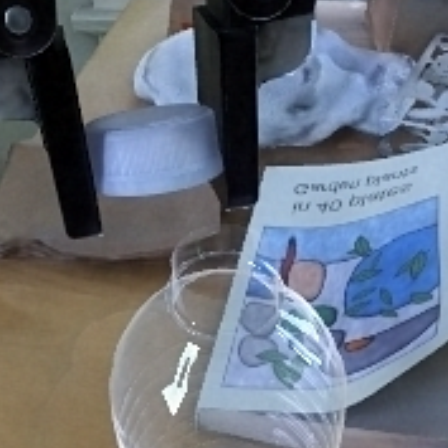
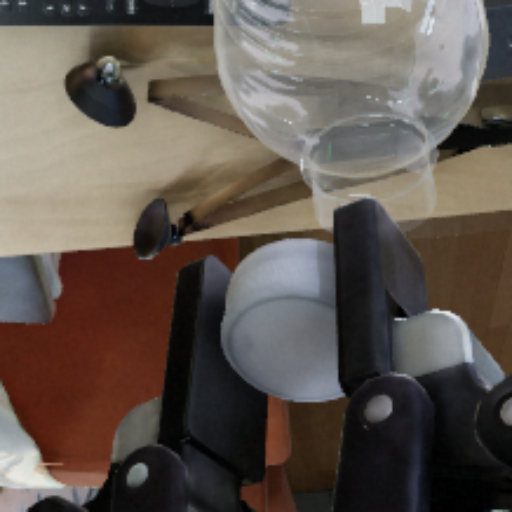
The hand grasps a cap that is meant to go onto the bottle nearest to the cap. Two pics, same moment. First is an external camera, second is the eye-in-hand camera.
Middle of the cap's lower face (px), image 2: [308, 302]
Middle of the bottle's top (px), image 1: [225, 289]
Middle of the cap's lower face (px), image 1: [156, 174]
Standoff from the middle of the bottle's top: 30.4 mm
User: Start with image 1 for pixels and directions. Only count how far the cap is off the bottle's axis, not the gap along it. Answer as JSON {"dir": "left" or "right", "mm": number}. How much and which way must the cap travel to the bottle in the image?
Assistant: {"dir": "right", "mm": 13.5}
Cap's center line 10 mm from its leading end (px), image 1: [148, 126]
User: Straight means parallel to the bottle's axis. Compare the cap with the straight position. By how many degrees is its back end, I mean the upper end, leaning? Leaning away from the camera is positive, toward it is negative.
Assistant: +21.9°
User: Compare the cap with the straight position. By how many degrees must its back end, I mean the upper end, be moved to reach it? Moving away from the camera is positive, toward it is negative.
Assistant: -21.9°
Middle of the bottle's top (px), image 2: [369, 165]
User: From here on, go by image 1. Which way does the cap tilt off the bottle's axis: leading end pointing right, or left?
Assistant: Right
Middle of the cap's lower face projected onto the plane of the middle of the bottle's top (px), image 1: [166, 277]
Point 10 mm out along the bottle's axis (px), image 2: [375, 206]
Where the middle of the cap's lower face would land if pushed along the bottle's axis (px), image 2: [297, 168]
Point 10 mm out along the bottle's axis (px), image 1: [225, 258]
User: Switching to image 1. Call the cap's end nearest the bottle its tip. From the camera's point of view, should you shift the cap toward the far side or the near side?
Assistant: The near side
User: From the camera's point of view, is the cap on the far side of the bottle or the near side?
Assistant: The far side
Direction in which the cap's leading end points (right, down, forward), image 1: [0.13, 0.93, 0.33]
